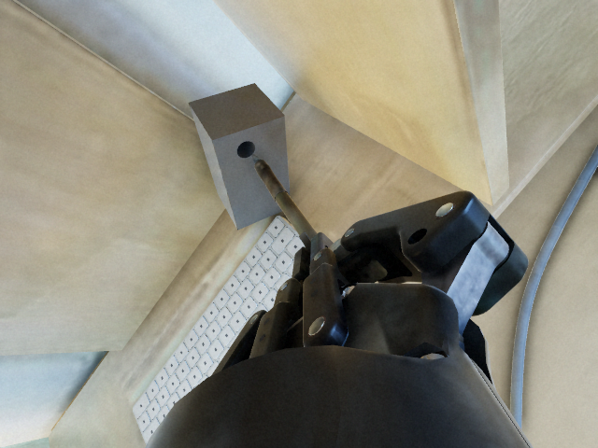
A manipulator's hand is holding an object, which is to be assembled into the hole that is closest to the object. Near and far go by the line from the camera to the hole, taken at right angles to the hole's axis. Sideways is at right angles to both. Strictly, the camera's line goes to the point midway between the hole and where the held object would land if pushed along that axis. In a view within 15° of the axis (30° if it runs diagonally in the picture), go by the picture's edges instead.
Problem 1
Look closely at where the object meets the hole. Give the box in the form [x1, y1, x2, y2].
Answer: [210, 110, 310, 210]
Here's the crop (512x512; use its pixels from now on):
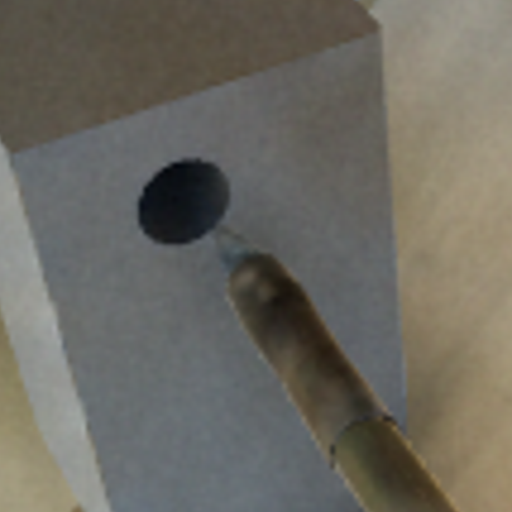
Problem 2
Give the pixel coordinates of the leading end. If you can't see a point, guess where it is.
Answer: (219, 229)
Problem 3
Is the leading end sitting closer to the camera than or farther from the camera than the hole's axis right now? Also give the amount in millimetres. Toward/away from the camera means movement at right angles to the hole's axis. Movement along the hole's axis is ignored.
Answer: closer, 1.0 mm
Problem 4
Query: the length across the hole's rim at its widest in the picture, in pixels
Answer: 99 px
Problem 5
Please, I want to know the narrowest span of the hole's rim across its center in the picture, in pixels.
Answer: 78 px
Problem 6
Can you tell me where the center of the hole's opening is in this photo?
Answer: (184, 203)
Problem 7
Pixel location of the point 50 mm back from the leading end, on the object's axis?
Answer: (368, 443)
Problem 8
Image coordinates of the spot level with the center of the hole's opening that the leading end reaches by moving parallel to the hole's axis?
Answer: (192, 191)
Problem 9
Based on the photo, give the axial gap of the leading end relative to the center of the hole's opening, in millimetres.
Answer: 10.3 mm
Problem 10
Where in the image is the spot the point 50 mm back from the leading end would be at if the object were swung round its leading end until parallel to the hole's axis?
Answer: (373, 442)
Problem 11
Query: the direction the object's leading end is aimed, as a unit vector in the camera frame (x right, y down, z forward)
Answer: [-0.47, -0.68, 0.56]
